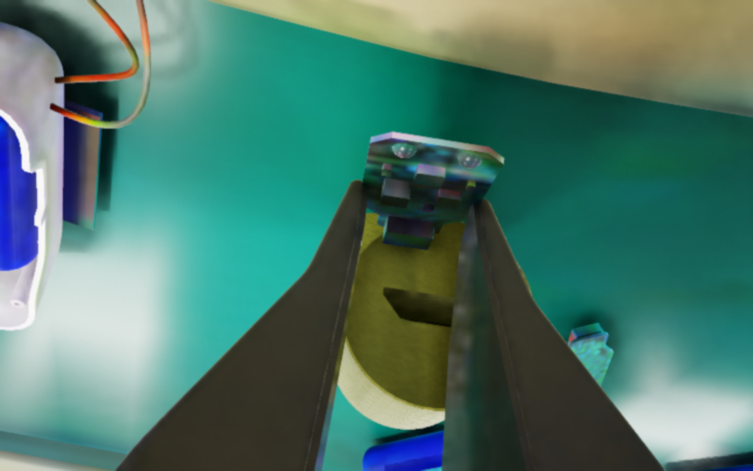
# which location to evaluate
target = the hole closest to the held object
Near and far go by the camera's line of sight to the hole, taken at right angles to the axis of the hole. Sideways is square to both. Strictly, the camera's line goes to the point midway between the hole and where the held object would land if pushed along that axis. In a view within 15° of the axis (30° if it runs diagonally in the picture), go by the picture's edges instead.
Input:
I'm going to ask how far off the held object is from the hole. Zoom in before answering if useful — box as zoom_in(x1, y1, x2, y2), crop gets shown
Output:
zoom_in(290, 80, 620, 410)
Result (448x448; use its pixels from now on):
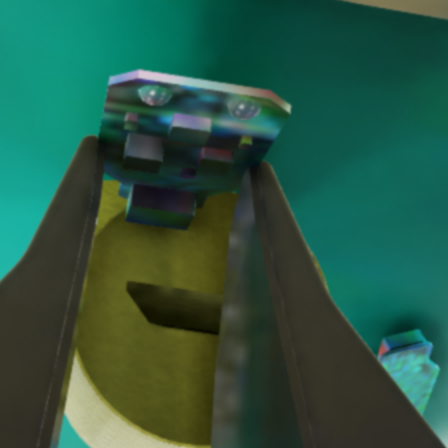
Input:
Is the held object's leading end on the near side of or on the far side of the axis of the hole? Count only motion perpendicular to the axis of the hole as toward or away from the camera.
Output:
Far side
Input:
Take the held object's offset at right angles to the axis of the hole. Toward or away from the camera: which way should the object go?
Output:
Toward the camera
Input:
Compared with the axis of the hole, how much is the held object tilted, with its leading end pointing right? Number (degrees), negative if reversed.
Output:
1
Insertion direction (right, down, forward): [-0.09, 0.29, 0.95]
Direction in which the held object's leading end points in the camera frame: [-0.09, 0.31, 0.95]
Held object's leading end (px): [157, 212]
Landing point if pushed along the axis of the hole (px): [157, 213]
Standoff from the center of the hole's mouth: 1 mm
